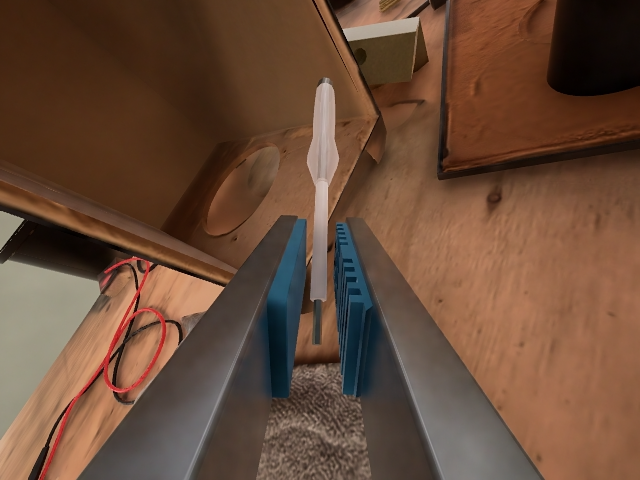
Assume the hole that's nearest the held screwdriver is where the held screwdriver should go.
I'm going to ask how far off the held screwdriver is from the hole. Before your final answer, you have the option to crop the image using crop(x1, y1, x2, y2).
crop(280, 10, 420, 150)
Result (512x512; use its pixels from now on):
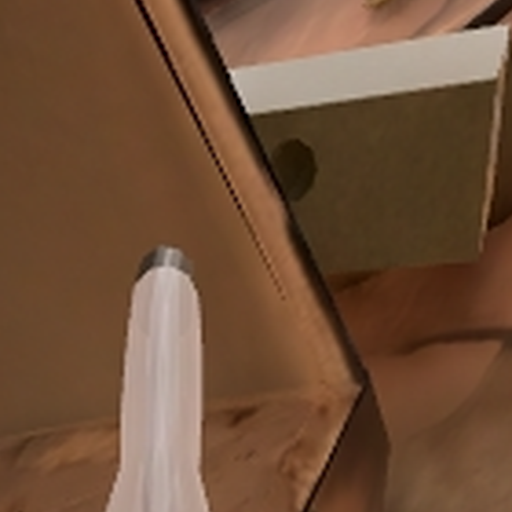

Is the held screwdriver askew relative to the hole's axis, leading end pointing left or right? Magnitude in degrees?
Left, 15°

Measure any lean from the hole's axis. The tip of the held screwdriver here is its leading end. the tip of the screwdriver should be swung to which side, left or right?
right

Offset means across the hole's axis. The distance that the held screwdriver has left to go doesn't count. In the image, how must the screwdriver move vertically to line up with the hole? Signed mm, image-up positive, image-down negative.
-9.4 mm

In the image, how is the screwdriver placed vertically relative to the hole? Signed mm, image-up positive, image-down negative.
+9.4 mm

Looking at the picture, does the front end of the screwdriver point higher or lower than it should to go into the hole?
higher
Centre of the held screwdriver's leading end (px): [165, 276]
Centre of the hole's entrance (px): [291, 171]
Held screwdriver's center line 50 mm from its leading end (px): [159, 482]
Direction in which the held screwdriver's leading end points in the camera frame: [0.03, -0.85, 0.53]
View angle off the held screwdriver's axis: 25°
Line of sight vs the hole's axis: 18°
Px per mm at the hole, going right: 4.5
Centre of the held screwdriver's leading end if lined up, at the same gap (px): [184, 343]
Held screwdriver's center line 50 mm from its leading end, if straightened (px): [49, 437]
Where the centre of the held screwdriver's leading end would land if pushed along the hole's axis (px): [281, 115]
